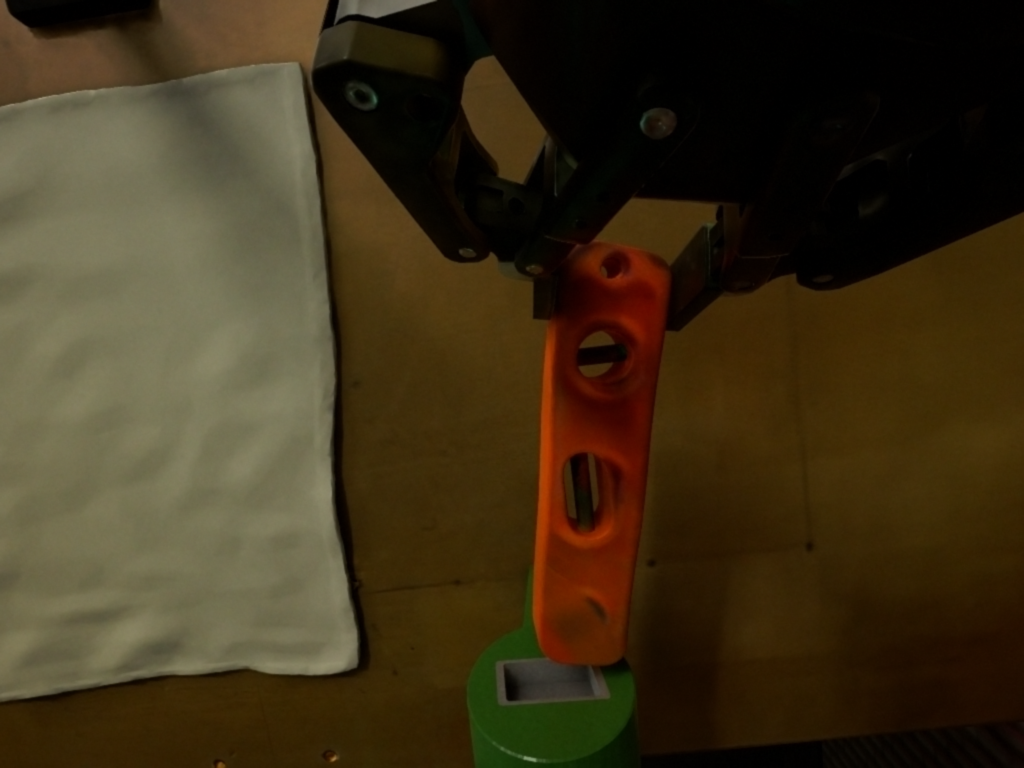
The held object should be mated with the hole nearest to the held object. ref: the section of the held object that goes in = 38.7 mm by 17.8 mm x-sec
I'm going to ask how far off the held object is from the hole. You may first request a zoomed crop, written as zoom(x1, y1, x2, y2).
zoom(390, 330, 810, 750)
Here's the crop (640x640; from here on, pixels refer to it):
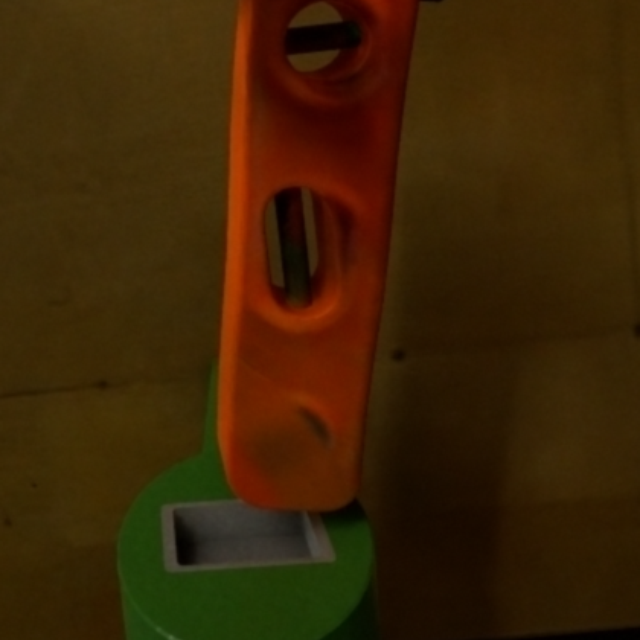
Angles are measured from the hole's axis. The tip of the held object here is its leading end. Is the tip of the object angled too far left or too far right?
Too far left
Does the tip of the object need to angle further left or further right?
Further right
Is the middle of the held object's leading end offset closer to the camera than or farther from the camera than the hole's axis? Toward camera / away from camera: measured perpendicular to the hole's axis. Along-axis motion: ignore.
farther
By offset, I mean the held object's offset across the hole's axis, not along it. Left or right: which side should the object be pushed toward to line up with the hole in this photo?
left
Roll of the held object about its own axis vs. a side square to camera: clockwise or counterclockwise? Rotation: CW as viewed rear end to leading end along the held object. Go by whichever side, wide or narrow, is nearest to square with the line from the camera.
counterclockwise
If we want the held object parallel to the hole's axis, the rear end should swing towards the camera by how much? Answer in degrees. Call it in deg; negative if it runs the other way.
-2
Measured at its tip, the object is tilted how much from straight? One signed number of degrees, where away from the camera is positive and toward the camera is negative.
+2°
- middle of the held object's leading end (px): (283, 489)
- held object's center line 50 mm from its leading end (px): (297, 328)
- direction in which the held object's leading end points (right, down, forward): [-0.05, 0.99, 0.17]
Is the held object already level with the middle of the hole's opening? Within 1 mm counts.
no
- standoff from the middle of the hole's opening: 10.8 mm
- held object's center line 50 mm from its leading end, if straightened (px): (269, 325)
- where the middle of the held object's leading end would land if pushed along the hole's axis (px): (286, 523)
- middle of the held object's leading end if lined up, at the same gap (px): (239, 496)
